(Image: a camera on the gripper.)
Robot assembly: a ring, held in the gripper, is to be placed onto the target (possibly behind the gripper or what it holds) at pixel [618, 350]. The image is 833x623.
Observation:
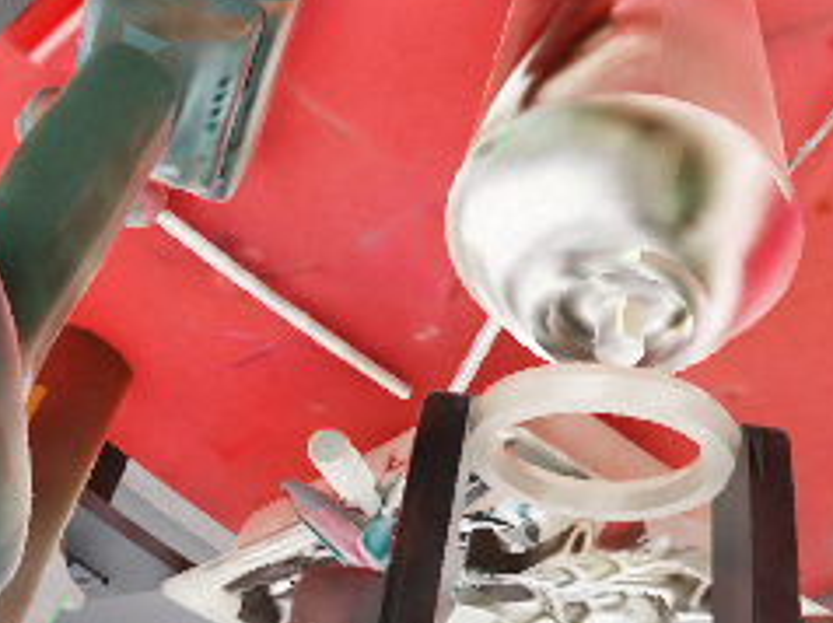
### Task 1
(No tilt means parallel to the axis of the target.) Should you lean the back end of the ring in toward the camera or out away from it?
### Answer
toward
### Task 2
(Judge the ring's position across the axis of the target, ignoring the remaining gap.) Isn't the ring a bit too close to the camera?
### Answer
Yes
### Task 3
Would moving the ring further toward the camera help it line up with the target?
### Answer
No
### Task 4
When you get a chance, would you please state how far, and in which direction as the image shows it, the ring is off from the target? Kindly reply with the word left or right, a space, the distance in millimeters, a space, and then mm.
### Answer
left 2 mm
